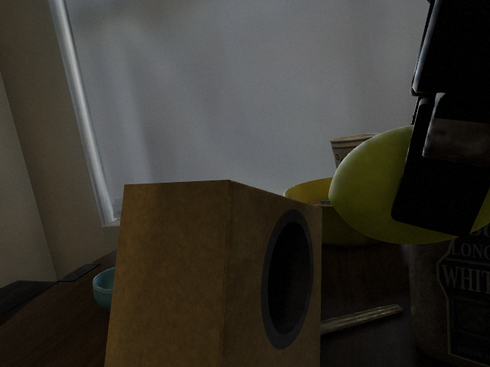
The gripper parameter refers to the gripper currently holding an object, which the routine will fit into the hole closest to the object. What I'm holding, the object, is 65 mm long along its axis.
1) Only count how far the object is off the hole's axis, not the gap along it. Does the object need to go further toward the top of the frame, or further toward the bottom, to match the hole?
Further toward the bottom

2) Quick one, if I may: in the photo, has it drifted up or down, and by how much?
Up, 35.0 mm

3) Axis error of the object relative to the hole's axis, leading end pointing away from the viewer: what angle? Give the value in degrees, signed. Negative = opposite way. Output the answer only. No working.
3.0

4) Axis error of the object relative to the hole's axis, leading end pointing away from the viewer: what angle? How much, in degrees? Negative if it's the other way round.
3.0

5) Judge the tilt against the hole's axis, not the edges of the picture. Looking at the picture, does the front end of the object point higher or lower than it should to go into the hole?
lower
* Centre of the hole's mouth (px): (292, 275)
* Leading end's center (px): (329, 197)
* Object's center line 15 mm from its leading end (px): (364, 192)
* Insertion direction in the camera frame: [-0.86, 0.03, 0.51]
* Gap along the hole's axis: 15.8 mm
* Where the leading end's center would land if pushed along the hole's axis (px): (295, 197)
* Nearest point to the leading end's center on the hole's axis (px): (327, 280)
